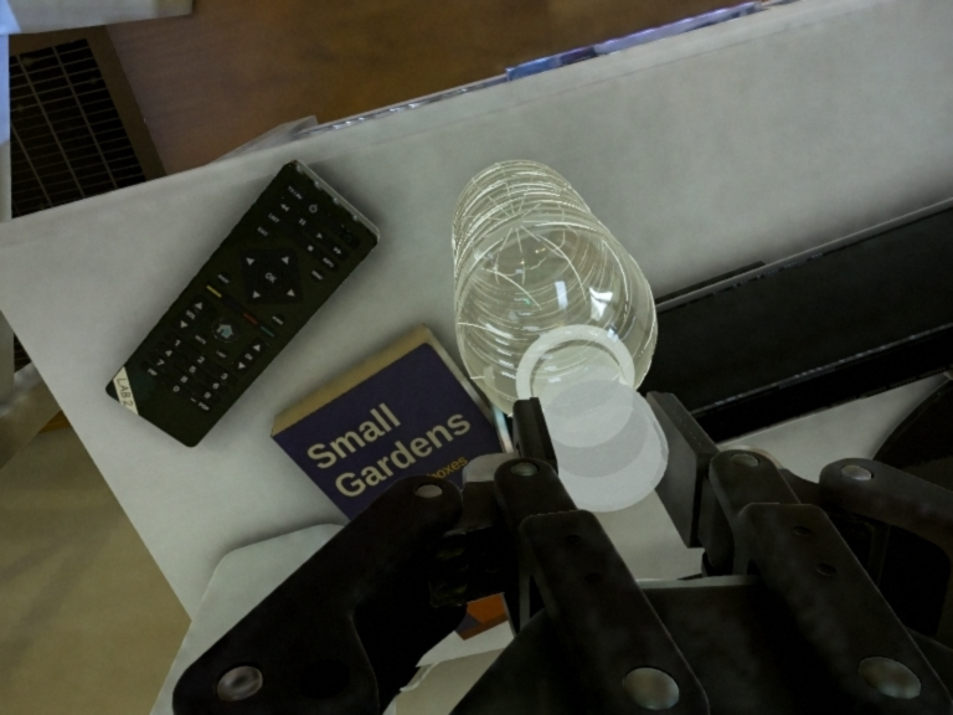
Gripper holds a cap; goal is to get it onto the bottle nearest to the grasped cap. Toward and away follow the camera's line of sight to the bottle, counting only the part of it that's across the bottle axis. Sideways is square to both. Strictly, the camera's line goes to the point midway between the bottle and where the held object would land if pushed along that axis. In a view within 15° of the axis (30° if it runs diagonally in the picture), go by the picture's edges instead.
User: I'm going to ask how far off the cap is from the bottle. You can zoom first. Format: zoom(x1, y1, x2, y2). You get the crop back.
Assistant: zoom(480, 330, 700, 550)
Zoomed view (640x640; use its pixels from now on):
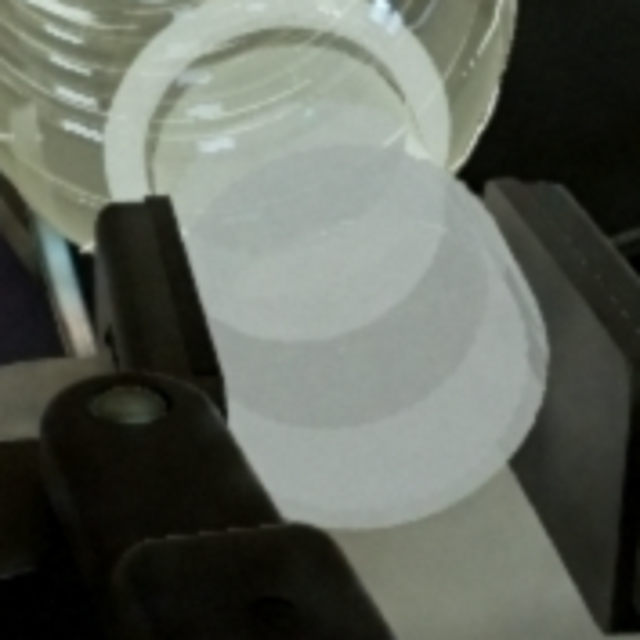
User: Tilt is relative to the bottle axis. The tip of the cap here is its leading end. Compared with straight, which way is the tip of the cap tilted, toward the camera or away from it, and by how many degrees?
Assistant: Away from the camera, 4°
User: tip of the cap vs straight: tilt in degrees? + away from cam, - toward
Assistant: +4°
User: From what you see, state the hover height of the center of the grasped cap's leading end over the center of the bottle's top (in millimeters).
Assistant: 4.6 mm
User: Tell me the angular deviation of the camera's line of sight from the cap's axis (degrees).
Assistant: 31 degrees
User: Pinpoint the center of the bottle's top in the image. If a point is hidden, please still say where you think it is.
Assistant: (307,225)
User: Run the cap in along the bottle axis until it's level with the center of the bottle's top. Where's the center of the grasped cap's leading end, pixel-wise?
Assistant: (326,271)
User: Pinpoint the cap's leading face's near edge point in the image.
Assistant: (282,154)
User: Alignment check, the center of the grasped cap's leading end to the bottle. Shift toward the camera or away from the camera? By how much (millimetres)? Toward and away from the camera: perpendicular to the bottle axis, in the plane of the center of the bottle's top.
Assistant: toward, 5.1 mm
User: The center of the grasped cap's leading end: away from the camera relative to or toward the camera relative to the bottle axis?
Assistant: away
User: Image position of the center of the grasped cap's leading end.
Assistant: (337,299)
